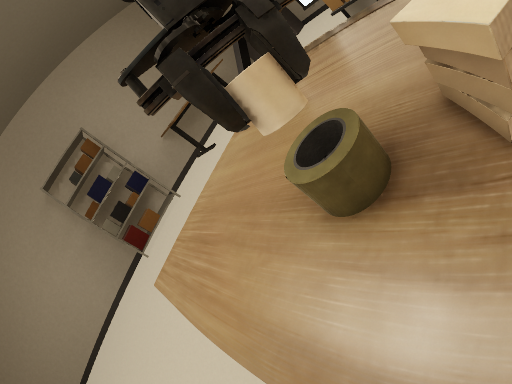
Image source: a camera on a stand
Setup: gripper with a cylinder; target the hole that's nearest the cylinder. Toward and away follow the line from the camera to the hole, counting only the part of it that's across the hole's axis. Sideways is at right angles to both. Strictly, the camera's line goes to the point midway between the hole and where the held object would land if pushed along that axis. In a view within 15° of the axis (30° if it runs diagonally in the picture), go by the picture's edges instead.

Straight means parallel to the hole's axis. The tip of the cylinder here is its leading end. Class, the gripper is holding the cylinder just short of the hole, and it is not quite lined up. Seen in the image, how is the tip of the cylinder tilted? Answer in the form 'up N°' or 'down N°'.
down 8°

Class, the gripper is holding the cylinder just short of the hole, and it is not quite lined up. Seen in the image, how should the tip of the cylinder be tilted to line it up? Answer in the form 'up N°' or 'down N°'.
up 8°

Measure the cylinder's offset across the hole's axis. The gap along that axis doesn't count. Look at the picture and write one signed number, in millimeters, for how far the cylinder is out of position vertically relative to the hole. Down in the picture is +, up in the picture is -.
+2.6 mm

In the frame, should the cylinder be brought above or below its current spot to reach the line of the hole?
Above

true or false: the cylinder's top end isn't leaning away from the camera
false
